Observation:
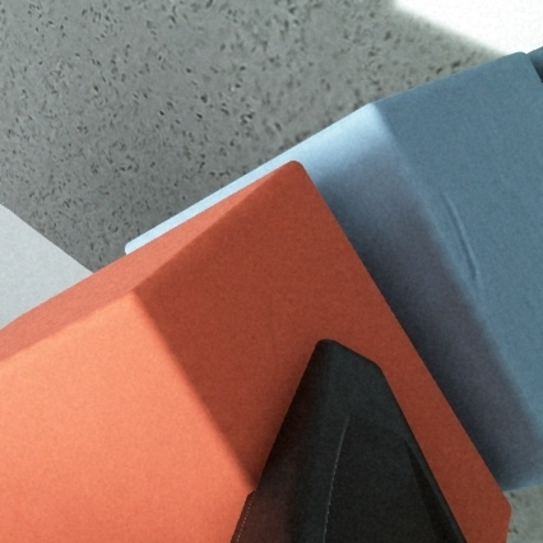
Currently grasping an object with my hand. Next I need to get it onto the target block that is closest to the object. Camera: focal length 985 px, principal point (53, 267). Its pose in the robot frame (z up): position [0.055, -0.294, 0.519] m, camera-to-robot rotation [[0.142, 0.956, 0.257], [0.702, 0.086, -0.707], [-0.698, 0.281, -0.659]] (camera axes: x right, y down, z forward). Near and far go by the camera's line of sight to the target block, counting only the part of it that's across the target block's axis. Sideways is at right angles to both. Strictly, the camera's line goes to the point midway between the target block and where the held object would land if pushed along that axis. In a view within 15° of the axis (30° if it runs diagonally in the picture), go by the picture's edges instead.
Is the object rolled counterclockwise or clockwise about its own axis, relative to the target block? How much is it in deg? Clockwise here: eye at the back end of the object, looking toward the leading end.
0°
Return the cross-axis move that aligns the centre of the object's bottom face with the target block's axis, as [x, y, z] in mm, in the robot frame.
[-4.4, 3.6, 0.0]
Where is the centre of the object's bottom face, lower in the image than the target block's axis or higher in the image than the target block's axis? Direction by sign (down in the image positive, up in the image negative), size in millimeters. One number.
1.5
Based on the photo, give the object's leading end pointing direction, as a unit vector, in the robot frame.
[-0.03, -0.27, -0.96]
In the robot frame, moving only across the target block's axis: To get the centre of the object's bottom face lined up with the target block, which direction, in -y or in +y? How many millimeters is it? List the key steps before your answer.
Move down in the image ≈ -1.5 mm, along [0.81, 0.59, 0.00]
Move away from the camera ≈ -5.5 mm, along [0.59, -0.81, 0.00]
y: -1.5 × 0.59 + -5.5 × -0.81 = 3.6 mm
=> +y, 3.6 mm
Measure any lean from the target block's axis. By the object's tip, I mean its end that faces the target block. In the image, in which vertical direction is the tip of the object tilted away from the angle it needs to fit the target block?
Up
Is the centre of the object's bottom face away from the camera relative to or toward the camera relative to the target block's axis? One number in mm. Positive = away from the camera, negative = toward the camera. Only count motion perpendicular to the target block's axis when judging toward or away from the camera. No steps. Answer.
5.5
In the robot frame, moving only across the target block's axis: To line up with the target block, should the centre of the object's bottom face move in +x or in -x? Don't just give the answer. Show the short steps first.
Move down in the image ≈ -1.5 mm, along [0.81, 0.59, 0.00]
Move away from the camera ≈ -5.5 mm, along [0.59, -0.81, 0.00]
x: -1.5 × 0.81 + -5.5 × 0.59 = -4.5 mm
=> -x
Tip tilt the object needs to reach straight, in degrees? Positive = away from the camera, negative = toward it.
-12°
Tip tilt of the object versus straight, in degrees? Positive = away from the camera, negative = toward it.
+12°
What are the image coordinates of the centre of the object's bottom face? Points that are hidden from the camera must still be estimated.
(241, 403)
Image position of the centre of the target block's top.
(310, 346)
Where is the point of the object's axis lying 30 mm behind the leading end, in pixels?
(163, 508)
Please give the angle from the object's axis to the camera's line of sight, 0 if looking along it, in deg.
33°
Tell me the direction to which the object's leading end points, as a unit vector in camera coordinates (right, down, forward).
[0.48, -0.32, 0.82]
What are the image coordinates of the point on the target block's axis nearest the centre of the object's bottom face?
(259, 379)
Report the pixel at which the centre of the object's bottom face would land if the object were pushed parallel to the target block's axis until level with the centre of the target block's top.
(292, 369)
